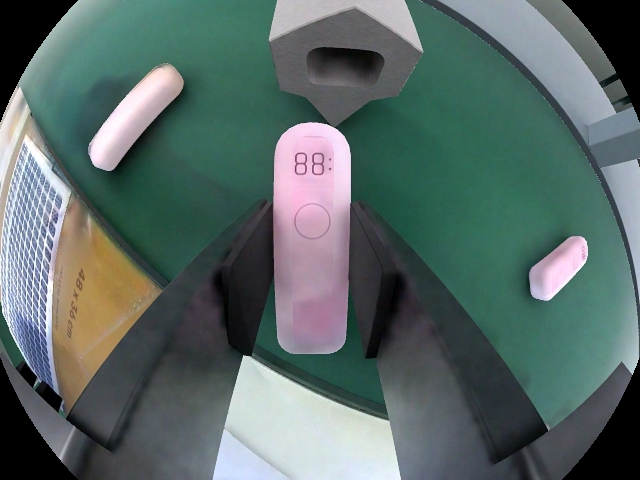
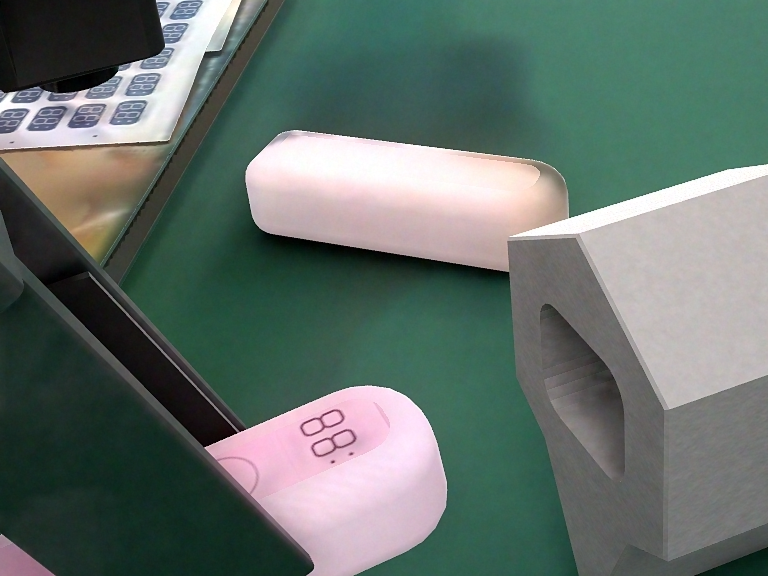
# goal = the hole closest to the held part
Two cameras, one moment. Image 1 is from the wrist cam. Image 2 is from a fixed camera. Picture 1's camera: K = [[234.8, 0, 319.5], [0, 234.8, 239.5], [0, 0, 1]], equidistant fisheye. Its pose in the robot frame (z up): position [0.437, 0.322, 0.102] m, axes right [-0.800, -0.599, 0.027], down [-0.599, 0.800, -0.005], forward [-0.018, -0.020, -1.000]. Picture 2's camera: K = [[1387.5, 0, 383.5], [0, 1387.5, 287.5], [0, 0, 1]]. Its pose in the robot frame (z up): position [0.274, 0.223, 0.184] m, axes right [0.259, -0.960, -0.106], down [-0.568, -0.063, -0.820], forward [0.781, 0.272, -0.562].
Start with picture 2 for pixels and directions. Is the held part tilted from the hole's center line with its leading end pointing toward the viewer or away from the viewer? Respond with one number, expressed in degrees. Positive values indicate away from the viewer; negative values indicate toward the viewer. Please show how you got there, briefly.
Leading end at x=433, y=442
30 mm back along its center line: x=288, y=506
If it were straight, that would be at x=284, y=493
The difference has a component of 1.7 px away from the viewer
At about 0.73 px/mm, that's 1.7 / 0.73 = 2.3 mm
Its rear end leans asin(2.3 / 30) = 4° that way, so its leading end points toward the viewer
Answer: -4

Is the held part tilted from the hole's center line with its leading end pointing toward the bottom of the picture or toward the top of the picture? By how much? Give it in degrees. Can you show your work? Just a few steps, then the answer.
Leading end at x=433, y=442
30 mm back along its center line: x=288, y=506
If it were straight, that would be at x=284, y=493
The difference has a component of 13.4 px toward the bottom of the picture
At about 5.42 px/mm, that's 13.4 / 5.42 = 2.5 mm
Its rear end leans asin(2.5 / 30) = 5° that way, so its leading end points toward the top of the picture
Answer: up, 5°

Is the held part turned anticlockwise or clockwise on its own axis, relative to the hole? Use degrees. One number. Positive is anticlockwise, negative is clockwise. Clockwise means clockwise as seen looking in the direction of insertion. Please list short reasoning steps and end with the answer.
Across its leading end, its midline runs from x=418, y=420 to x=448, y=466
Matched to the hole, that would run from x=418, y=420 to x=448, y=465
So it's rolled about 2° clockwise
Answer: -2

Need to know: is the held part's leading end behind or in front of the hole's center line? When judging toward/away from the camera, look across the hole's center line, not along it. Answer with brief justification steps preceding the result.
Picture 2: leading end at x=433, y=442, hole at x=580, y=391
Picture 1: leading end at x=312, y=128, hole at x=344, y=68
Let g be the gap along the axis, d the offset away from picture 2's camera, and s the offset downward in picture 2
s ≈ 0.1 mm
In picture 2 it looks 29.6 mm out along the axis: 0.94 g + 0.35 d = 29.6
In picture 1 it looks -14.4 mm across the axis (right is positive): -0.83 d + 0.56 s = -14.4
Solving: g = 25.0 mm, d = 17.4 mm
Answer: behind

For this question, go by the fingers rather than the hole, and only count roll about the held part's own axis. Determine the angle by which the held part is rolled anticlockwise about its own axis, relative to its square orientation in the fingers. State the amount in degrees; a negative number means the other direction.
-2
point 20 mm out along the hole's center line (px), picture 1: x=346, y=105
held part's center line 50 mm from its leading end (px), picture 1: x=311, y=245
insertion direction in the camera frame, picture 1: [0.01, -1.00, 0.01]
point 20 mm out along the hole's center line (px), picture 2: x=481, y=425
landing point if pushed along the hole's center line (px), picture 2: x=551, y=402
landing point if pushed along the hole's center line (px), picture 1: x=313, y=83

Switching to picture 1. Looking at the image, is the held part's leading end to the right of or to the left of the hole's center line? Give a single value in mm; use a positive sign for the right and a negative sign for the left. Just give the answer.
-13.5
